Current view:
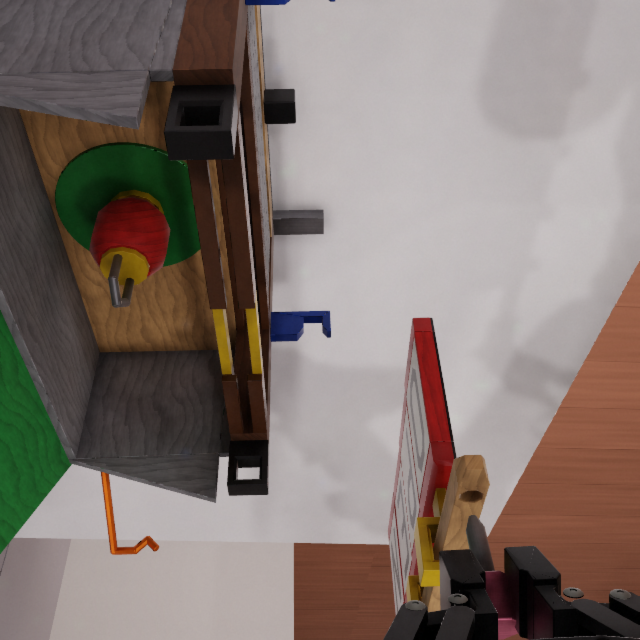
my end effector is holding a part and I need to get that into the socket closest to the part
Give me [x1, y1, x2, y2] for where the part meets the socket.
[370, 460, 550, 640]
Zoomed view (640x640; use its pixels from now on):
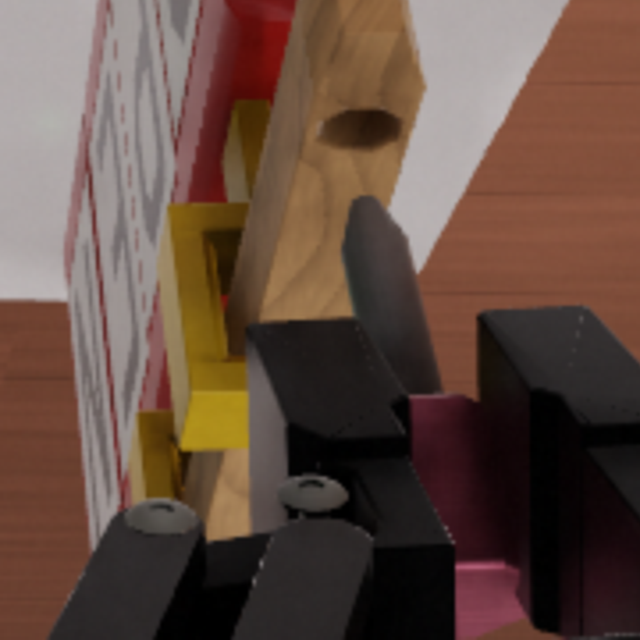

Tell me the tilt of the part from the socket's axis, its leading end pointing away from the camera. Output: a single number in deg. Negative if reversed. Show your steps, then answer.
If it were straight, the part would be seen about 63° from end-on
It's seen about 61° from end-on
Its tail end leans 63 - 61 = 2° closer to the camera, so its leading end points farther from the camera
Answer: 2

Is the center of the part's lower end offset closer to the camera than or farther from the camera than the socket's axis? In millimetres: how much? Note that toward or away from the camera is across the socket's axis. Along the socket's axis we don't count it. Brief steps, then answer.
Leading end at (363, 199), socket at (359, 129)
Gap along the axis ≈ 6.6 mm
Pushed straight in, it lands at (350, 124)
Its miss has a component of 6.6 px closer to the camera
Scale that way ≈ 6.17 px/mm
Offset = 6.6 / 6.17 = 1.1 mm
Answer: 1.1 mm closer

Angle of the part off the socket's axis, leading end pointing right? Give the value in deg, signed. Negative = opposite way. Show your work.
Leading end at (363, 199)
20 mm back along its center line: (418, 443)
If it were straight, that would be at (408, 447)
The difference has a component of 10.1 px right
At about 13.8 px/mm, that's 10.1 / 13.8 = 0.7 mm
Its tail end leans asin(0.7 / 20) = 2° that way, so its leading end points left
Answer: -2
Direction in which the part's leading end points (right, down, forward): [-0.06, -0.71, 0.70]
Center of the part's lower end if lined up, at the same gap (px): (373, 205)
